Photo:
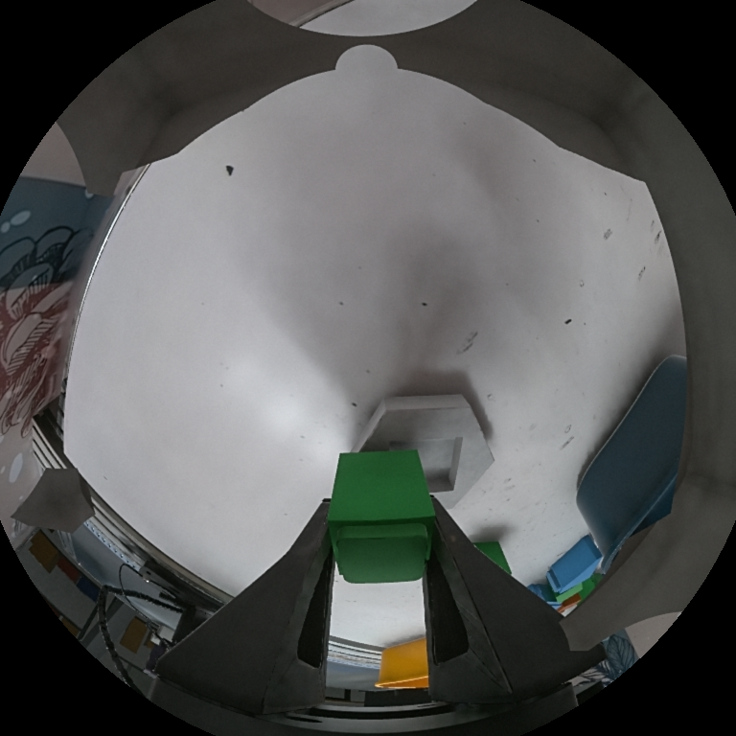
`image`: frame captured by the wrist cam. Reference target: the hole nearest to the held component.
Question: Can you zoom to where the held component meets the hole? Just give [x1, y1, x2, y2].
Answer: [230, 370, 530, 670]
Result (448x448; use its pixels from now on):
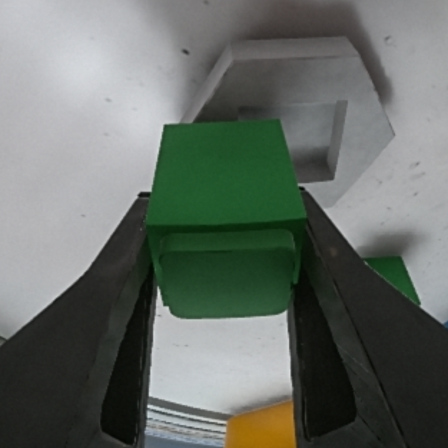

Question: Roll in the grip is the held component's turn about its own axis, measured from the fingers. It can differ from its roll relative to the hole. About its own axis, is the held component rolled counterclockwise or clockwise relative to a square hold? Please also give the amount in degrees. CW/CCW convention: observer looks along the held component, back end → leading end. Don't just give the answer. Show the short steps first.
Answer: Across its leading end, its midline runs from [169, 168] to [278, 163]
Square in the fingers, that would run from [168, 166] to [278, 165]
So it's rolled about 2° counterclockwise
Final answer: Counterclockwise, 2°

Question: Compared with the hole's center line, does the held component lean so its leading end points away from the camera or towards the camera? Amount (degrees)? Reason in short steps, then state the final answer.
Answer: If it were straight, the held component would be seen about 42° from end-on
It's seen about 39° from end-on
Its back end leans 42 - 39 = 3° towards the camera, so its leading end points away from the camera
Final answer: Away, 3°

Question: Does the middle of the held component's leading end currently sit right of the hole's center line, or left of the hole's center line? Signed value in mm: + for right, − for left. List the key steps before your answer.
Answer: Leading end at [223, 166], hole at [290, 147]
Gap along the axis ≈ 9.1 mm
Pushed straight in, it lands at [222, 147]
Its miss has a component of 67.0 px left
Scale that way ≈ 3.24 px/mm
Offset = 67.0 / 3.24 = 20.7 mm
Final answer: -20.7

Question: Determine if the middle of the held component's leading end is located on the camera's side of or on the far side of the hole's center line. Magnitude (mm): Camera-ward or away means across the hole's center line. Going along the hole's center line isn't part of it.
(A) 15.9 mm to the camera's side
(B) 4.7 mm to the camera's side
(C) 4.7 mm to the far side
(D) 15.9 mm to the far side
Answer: B

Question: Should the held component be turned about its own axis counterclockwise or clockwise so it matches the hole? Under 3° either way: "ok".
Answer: ok
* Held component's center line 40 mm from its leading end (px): [228, 277]
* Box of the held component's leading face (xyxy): [163, 118, 280, 206]
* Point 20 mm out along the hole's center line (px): [302, 191]
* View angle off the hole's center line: 41°
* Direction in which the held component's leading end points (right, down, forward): [0.01, -0.26, 0.97]
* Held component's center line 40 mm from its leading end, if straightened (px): [229, 282]
